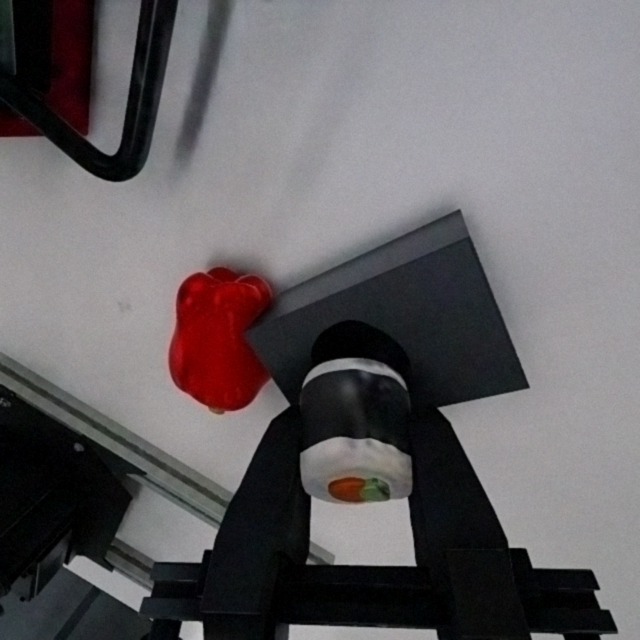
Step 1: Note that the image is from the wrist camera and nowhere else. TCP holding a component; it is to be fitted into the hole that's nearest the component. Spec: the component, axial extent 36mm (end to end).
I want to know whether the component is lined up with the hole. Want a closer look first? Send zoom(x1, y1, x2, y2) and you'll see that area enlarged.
zoom(230, 240, 490, 500)
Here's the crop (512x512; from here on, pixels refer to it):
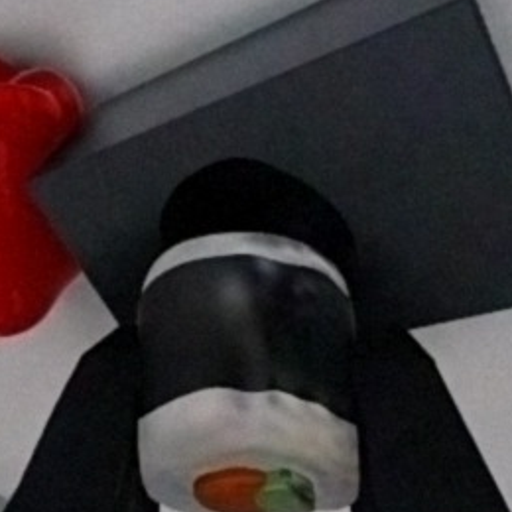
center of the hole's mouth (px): x=256, y=247
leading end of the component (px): x=243, y=285
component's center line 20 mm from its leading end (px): x=249, y=396
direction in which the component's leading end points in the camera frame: [0.03, -0.72, 0.70]
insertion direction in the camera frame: [0.28, -0.46, 0.84]
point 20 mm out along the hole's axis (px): x=234, y=317
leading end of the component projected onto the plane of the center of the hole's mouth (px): x=256, y=244
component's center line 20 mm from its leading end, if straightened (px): x=217, y=369

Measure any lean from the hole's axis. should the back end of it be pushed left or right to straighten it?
left

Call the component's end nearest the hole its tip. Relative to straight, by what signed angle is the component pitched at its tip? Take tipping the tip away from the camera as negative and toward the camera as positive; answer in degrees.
+15°

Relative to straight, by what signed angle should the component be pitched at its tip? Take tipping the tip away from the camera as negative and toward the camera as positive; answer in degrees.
-15°
